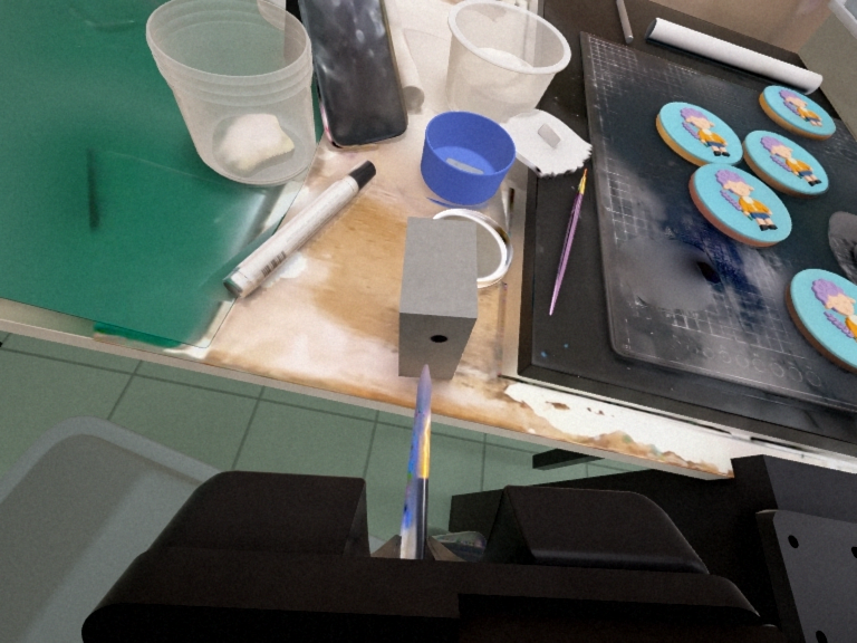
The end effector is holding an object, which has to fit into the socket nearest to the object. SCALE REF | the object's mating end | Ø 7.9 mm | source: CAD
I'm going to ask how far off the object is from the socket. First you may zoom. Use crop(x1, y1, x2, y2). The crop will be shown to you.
crop(360, 310, 480, 430)
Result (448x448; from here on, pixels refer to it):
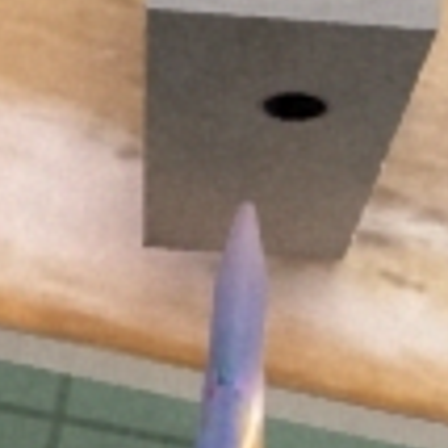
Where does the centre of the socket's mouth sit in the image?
[294, 107]
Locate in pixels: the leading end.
[246, 205]
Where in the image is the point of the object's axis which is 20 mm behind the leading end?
[235, 361]
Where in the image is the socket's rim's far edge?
[293, 120]
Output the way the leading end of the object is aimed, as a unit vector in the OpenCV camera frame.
[0.06, -0.88, 0.46]
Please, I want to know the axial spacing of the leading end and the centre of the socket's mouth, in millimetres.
14 mm
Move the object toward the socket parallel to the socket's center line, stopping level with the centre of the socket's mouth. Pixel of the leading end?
[251, 106]
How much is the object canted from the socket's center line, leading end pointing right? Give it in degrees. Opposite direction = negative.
1
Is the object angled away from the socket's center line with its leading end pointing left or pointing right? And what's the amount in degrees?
Right, 1°
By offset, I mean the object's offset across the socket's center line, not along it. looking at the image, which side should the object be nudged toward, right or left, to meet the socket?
right
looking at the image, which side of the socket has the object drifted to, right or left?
left
